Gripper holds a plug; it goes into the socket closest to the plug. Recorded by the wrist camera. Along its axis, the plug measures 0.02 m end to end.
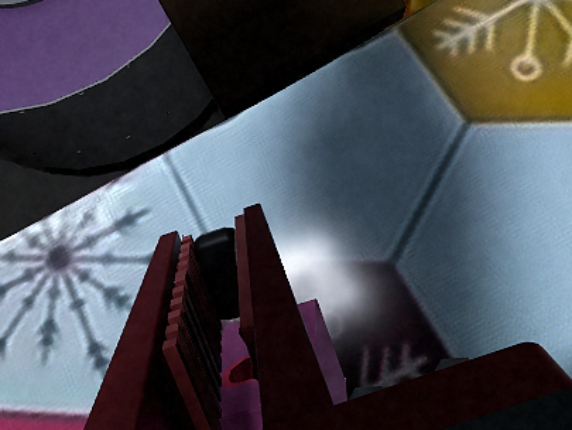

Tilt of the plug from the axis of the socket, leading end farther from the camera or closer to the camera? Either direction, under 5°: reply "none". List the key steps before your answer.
If it were straight, the plug would be seen about 71° from end-on
It's seen about 64° from end-on
Its rear end leans 71 - 64 = 7° closer to the camera, so its leading end points farther from the camera
Answer: farther
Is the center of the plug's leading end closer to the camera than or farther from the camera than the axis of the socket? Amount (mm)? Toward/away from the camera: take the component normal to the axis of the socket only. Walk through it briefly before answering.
Leading end at (242, 314), socket at (259, 365)
Gap along the axis ≈ 13.9 mm
Pushed straight in, it lands at (263, 372)
Its miss has a component of 8.5 px closer to the camera
Scale that way ≈ 2.0 px/mm
Offset = 8.5 / 2.0 = 4.2 mm
Answer: closer, 4.2 mm
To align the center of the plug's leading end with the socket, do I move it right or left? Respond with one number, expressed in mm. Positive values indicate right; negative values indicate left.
-0.2
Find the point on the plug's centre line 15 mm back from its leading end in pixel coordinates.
(219, 252)
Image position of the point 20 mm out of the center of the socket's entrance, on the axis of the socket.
(230, 283)
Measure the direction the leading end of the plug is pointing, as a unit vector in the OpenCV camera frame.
[0.31, 0.93, 0.20]
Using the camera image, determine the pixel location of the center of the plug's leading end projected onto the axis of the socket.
(239, 308)
